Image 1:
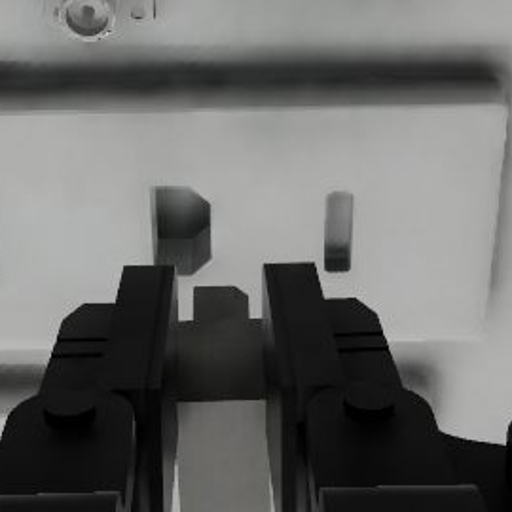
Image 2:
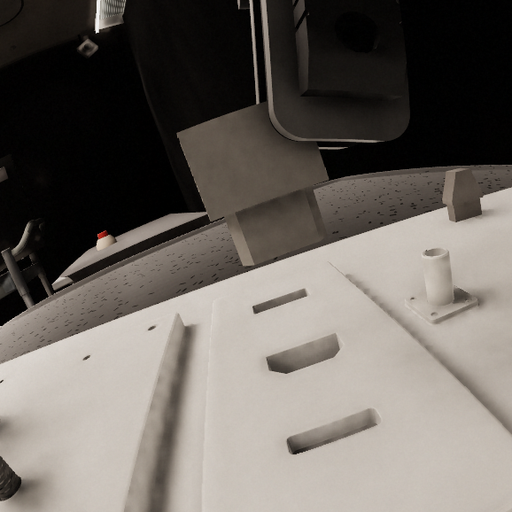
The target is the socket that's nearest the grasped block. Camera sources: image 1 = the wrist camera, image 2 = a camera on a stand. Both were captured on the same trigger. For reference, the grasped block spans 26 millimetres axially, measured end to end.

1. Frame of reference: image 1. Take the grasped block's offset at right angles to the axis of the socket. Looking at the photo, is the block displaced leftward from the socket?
No

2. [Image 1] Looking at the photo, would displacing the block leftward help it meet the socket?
Yes

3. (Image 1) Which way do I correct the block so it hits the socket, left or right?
left

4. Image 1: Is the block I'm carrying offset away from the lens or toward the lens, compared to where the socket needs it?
It's offset toward the lens.

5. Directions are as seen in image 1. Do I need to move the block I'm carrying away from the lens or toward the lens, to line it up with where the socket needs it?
I need to move it away from the lens.
